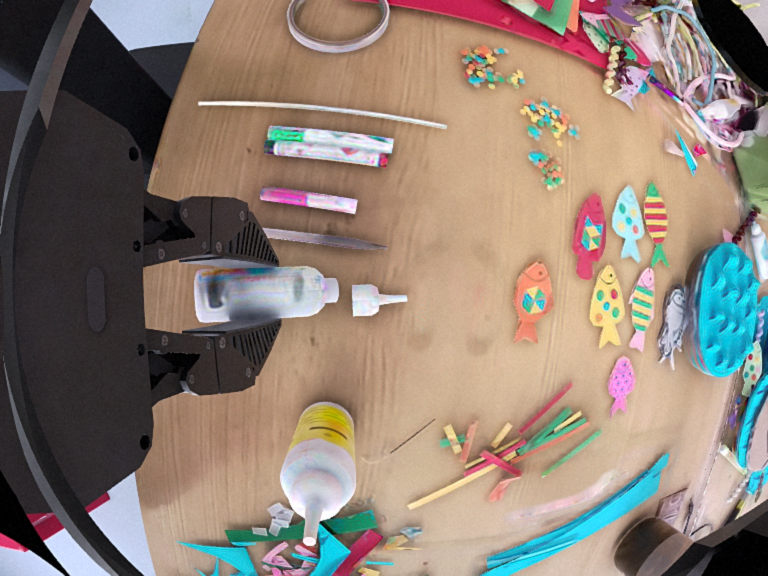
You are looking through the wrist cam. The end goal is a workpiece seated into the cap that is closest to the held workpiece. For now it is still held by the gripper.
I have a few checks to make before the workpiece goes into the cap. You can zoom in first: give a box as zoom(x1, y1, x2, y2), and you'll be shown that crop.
zoom(220, 250, 360, 390)
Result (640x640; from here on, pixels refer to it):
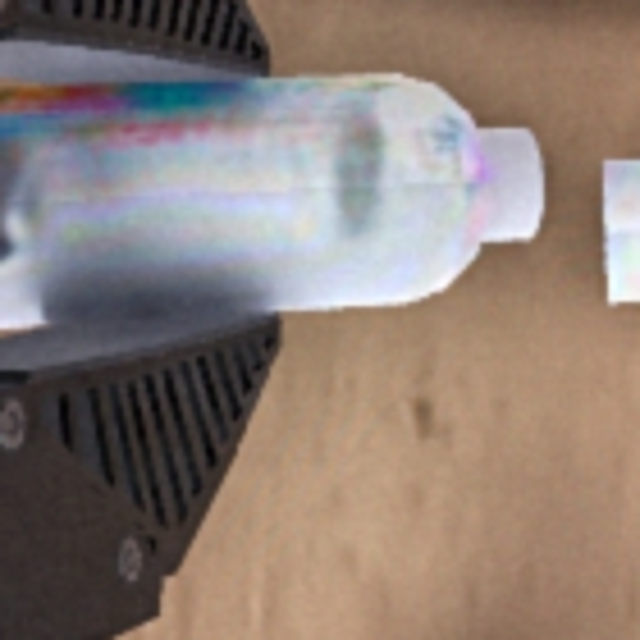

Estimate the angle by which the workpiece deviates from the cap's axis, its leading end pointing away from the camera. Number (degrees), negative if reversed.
21

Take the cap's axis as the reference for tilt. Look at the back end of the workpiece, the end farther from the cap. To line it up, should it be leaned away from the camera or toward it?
Away

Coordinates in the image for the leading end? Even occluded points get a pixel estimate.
(525, 182)

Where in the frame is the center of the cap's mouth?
(605, 231)

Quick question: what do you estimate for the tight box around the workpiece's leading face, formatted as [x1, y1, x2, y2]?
[508, 127, 543, 238]

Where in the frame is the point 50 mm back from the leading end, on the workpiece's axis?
(166, 199)

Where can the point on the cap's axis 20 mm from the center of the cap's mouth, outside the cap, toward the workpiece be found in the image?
(463, 237)

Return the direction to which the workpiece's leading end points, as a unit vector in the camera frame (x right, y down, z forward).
[0.90, -0.04, 0.44]

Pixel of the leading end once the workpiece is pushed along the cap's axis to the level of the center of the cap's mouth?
(603, 179)

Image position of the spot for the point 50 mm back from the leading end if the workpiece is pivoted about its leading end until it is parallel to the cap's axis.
(176, 196)

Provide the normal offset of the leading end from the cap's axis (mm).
7 mm
